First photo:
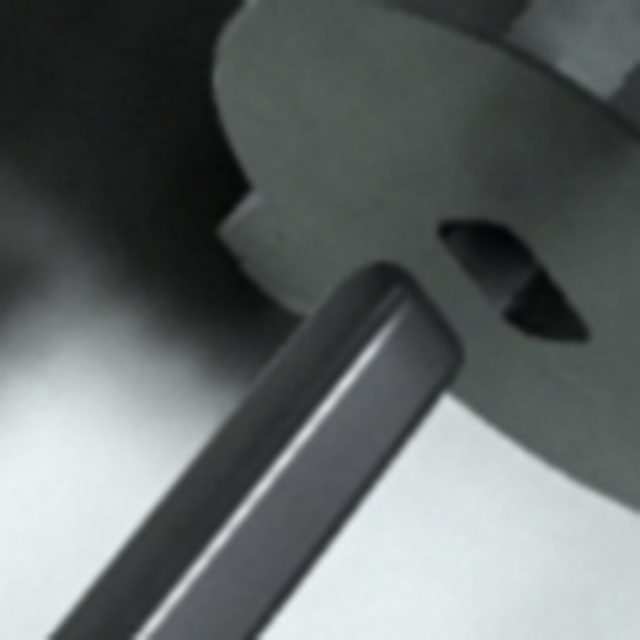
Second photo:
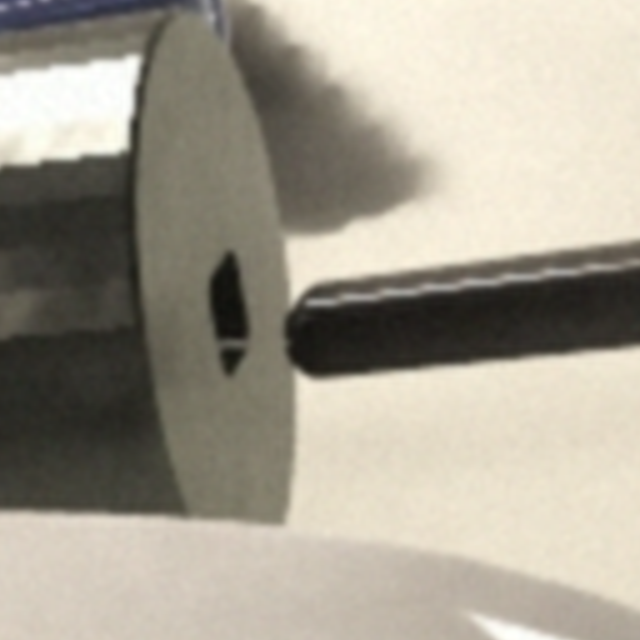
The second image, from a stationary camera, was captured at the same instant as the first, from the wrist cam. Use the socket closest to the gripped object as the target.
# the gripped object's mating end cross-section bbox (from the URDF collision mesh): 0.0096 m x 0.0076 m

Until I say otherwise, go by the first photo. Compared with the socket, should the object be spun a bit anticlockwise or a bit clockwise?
anticlockwise
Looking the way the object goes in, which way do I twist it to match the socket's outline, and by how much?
Counterclockwise, 6°
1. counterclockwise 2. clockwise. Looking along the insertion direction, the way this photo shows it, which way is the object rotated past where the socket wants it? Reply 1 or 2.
2
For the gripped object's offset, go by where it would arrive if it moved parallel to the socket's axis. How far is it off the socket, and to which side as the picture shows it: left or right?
3.9 mm to the left
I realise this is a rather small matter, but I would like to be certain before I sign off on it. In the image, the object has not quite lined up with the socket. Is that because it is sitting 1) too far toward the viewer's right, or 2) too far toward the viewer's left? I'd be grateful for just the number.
2
